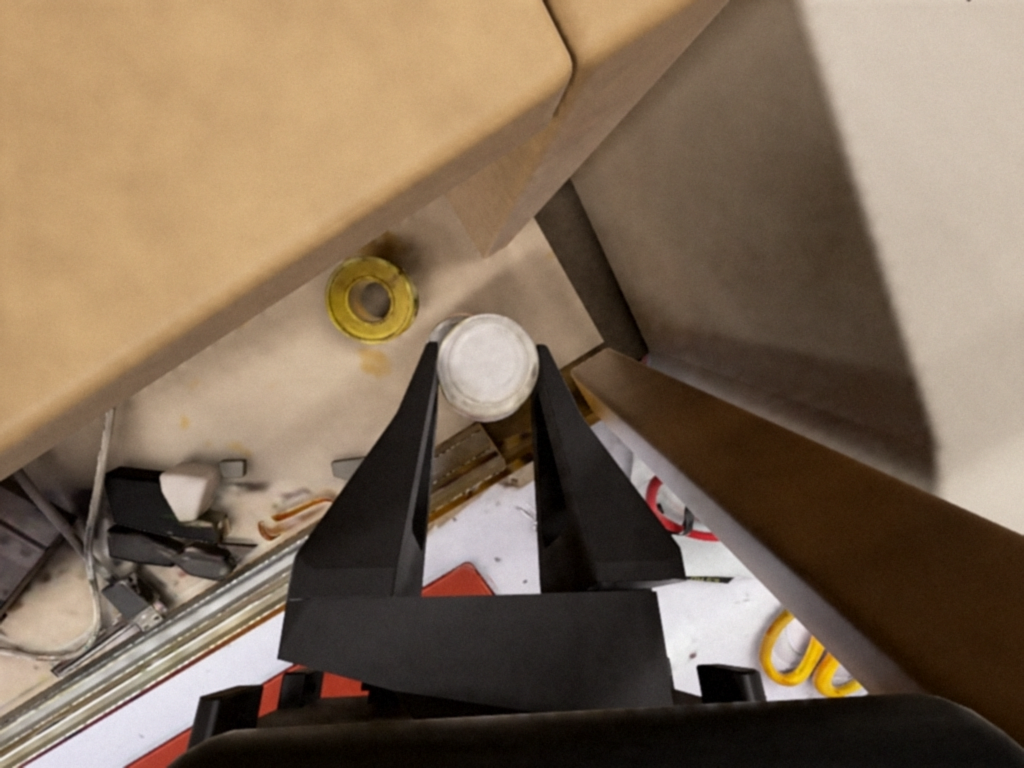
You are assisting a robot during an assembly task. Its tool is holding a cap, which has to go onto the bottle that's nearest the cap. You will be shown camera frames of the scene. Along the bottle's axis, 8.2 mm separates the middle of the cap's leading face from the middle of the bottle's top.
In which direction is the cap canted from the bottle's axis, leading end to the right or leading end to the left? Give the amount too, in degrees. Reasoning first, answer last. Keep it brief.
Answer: Leading end at (486, 372)
10 mm back along its center line: (488, 366)
If it were straight, that would be at (487, 378)
The difference has a component of 0.8 px to the right
At about 3.25 px/mm, that's 0.8 / 3.25 = 0.2 mm
Its back end leans asin(0.2 / 10) = 1° that way, so its leading end points to the left
Answer: left, 1°
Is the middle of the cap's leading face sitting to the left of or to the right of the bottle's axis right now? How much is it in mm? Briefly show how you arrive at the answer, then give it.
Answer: Leading end at (486, 372), bottle at (461, 358)
Gap along the axis ≈ 8.2 mm
Pushed straight on, it lands at (485, 368)
Its miss has a component of 23.7 px to the right
Scale that way ≈ 2.9 px/mm
Offset = 23.7 / 2.9 = 8.2 mm
Answer: right, 8.2 mm
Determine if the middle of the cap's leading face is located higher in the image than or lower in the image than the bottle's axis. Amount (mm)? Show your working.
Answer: Leading end at (486, 372), bottle at (461, 358)
Gap along the axis ≈ 8.2 mm
Pushed straight on, it lands at (485, 368)
Its miss has a component of 10.7 px toward the bottom of the picture
Scale that way ≈ 2.86 px/mm
Offset = 10.7 / 2.86 = 3.7 mm
Answer: lower, 3.7 mm
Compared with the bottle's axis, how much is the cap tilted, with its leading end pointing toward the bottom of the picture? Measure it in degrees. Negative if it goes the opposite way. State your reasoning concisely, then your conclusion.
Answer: Leading end at (486, 372)
10 mm back along its center line: (488, 366)
If it were straight, that would be at (487, 378)
The difference has a component of 12.4 px toward the top of the picture
At about 3.19 px/mm, that's 12.4 / 3.19 = 3.9 mm
Its back end leans asin(3.9 / 10) = 23° that way, so its leading end points toward the bottom of the picture
Answer: 23
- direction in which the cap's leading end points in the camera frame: [-0.11, 0.18, 0.98]
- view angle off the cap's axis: 12°
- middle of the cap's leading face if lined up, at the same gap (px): (461, 361)
